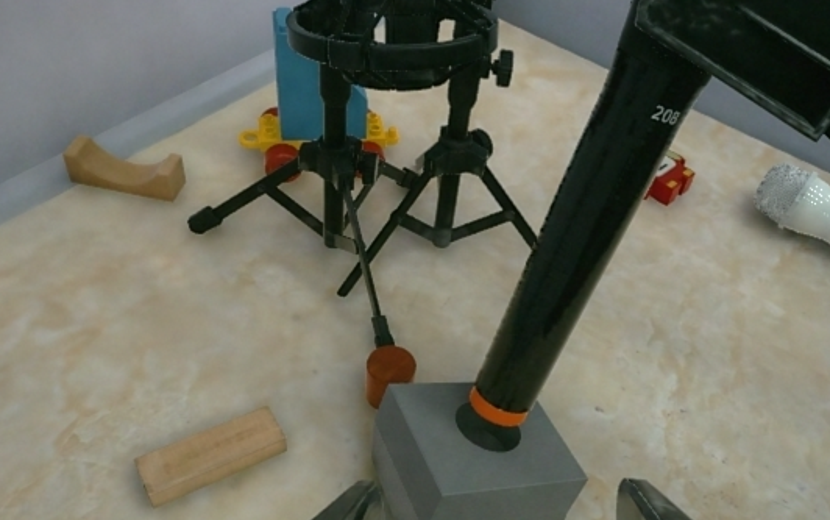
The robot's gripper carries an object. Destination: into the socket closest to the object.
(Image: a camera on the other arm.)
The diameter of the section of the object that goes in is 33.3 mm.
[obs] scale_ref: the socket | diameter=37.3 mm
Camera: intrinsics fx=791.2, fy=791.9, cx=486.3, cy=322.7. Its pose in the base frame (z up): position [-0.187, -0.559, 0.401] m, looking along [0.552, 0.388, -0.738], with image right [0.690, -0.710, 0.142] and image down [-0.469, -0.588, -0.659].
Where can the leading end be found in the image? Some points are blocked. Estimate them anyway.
(497, 407)
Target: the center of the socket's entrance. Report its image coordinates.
(488, 426)
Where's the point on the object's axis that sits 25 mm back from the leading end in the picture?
(515, 369)
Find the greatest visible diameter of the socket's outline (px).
71
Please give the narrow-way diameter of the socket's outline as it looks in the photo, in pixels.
44
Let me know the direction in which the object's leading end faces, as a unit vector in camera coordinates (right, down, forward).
[-0.36, 0.81, 0.47]
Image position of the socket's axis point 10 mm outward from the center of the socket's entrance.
(495, 412)
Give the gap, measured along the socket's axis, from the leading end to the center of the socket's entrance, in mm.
12.4
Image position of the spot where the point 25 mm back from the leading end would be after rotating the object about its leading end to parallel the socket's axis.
(515, 371)
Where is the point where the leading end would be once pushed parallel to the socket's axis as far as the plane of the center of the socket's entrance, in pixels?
(488, 424)
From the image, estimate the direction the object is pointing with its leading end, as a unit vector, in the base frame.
[-0.37, -0.04, -0.93]
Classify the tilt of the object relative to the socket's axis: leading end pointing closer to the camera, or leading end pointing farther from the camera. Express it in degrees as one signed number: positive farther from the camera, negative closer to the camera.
-4
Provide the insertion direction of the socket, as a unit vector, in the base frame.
[-0.32, 0.00, -0.95]
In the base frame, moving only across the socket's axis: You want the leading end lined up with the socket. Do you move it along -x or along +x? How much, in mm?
1.4 mm -x
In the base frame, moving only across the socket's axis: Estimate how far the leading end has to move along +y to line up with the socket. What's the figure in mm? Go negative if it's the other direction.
-0.9
